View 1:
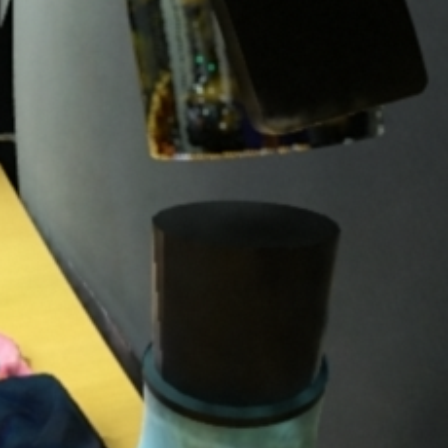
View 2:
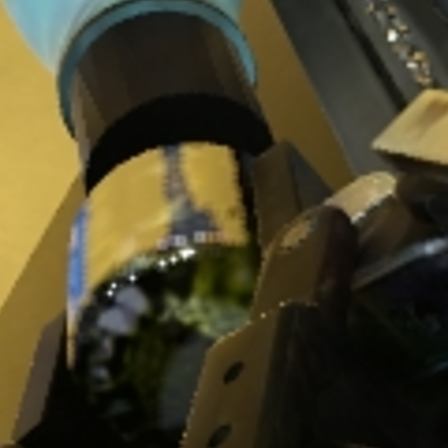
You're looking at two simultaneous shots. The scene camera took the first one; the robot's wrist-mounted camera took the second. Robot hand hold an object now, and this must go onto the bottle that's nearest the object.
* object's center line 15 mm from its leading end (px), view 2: (197, 302)
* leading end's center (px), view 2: (190, 249)
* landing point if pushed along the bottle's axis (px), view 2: (176, 198)
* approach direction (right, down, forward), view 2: [-0.17, -0.62, 0.76]
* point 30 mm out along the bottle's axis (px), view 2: (216, 292)
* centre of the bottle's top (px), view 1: (246, 218)
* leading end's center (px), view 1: (268, 140)
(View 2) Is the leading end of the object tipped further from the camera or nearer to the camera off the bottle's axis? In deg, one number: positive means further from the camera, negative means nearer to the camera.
7.4
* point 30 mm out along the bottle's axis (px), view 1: (248, 47)
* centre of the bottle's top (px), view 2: (183, 178)
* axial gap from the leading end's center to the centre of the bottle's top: 14 mm
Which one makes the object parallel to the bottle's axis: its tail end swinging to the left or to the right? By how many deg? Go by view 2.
4.3° right
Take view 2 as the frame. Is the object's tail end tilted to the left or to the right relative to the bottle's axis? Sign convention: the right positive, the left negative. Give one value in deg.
-4.3
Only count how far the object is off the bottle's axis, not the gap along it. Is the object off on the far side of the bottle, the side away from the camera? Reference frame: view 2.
Yes
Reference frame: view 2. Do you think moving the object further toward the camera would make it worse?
No
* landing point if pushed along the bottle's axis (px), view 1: (264, 223)
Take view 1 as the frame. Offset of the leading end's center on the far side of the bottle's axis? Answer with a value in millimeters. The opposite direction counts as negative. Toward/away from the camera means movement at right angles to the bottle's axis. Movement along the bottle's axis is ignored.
-3
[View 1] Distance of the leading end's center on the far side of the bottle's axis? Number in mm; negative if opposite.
-3
